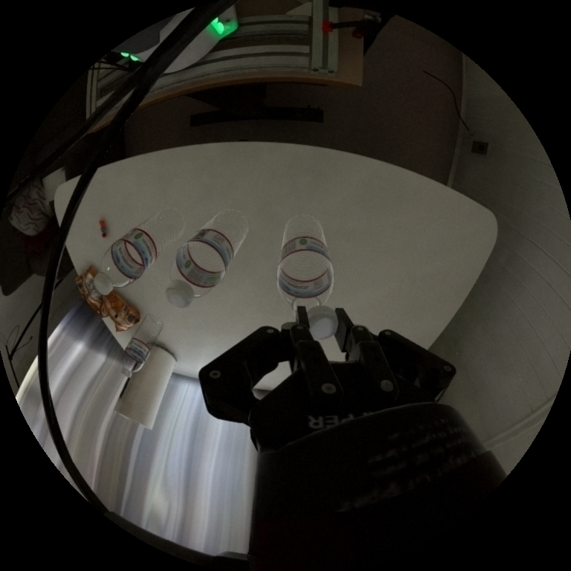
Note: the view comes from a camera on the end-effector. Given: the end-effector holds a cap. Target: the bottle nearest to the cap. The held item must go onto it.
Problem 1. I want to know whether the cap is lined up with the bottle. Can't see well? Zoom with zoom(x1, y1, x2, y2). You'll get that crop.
zoom(280, 270, 380, 370)
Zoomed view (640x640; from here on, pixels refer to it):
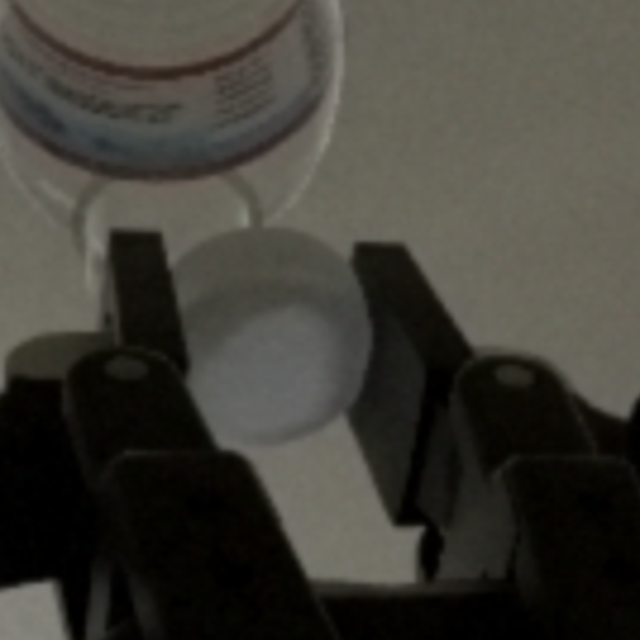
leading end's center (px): (255, 316)
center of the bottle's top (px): (169, 277)
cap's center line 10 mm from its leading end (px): (264, 362)
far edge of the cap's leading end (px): (259, 399)
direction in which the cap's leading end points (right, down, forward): [0.03, -0.43, 0.90]
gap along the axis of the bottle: 10.8 mm
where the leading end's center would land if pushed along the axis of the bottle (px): (249, 258)
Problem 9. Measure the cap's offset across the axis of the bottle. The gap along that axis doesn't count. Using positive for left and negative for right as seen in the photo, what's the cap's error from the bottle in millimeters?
-11.1 mm
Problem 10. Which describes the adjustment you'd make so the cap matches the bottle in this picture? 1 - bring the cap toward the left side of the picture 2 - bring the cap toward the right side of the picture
1
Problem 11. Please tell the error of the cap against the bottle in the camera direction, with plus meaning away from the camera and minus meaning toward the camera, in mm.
-2.5 mm
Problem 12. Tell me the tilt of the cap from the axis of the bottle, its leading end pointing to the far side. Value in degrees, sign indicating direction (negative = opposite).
11.7
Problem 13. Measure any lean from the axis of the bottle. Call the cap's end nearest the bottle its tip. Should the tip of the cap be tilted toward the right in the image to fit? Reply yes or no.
yes
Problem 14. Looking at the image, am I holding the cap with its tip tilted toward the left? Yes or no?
Yes
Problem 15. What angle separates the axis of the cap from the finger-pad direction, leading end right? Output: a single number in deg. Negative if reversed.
0.6
